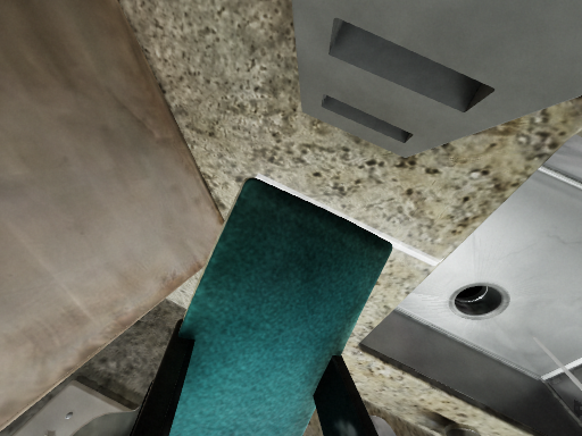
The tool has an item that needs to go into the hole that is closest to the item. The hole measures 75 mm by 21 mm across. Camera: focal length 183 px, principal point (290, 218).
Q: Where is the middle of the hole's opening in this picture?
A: (405, 69)

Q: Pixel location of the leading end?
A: (327, 210)

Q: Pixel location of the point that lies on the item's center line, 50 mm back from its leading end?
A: (280, 313)

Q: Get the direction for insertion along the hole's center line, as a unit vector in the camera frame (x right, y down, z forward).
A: [0.41, -0.89, -0.17]

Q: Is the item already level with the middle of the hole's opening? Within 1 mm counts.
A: No

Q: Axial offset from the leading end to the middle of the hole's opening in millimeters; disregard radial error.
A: 72.0 mm

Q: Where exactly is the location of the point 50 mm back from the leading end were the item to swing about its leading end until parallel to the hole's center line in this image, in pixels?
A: (280, 305)

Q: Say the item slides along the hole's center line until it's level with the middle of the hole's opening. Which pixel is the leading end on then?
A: (416, 31)

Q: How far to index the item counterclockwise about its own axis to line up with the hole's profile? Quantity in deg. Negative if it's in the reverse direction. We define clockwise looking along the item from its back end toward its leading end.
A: +22

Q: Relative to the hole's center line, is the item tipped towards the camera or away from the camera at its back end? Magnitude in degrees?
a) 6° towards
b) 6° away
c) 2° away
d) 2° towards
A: a

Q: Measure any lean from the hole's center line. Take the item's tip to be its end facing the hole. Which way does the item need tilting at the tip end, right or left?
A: Right

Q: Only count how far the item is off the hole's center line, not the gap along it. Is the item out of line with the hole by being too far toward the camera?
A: Yes

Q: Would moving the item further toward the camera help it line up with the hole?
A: No
